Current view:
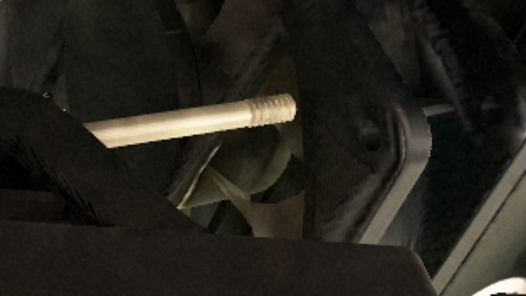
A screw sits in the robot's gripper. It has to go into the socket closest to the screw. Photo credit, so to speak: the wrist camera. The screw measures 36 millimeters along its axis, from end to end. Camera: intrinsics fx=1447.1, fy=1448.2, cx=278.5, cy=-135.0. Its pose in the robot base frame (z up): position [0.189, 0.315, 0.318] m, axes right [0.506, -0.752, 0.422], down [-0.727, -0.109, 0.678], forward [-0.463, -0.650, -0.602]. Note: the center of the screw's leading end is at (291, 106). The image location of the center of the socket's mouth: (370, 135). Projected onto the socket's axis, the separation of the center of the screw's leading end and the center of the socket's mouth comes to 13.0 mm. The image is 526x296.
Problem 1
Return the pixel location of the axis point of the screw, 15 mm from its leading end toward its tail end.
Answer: (183, 122)
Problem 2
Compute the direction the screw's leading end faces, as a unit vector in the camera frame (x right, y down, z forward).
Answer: [0.86, -0.04, 0.51]
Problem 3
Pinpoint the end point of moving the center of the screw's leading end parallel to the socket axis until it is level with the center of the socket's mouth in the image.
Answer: (375, 92)
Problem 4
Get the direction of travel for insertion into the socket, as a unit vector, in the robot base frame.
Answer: [0.23, -0.97, 0.00]
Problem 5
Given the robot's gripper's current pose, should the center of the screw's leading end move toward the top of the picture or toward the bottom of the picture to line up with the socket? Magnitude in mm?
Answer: Down, 5.4 mm
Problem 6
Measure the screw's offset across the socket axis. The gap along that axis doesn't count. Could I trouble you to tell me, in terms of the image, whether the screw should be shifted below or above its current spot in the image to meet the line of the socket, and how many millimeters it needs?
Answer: Below, 5.4 mm
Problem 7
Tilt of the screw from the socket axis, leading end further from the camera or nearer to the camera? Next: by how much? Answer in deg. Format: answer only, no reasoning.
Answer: Nearer, 1°
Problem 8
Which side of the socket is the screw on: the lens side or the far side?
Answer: the lens side
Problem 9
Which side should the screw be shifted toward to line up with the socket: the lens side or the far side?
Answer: the far side
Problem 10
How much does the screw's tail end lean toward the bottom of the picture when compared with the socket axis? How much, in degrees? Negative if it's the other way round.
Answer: -1
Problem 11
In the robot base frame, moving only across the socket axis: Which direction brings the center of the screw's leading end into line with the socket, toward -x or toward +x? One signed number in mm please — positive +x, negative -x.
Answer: -5.3
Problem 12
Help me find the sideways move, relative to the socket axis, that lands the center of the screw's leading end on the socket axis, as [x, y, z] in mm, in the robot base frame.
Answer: [-5.3, -1.2, 2.9]
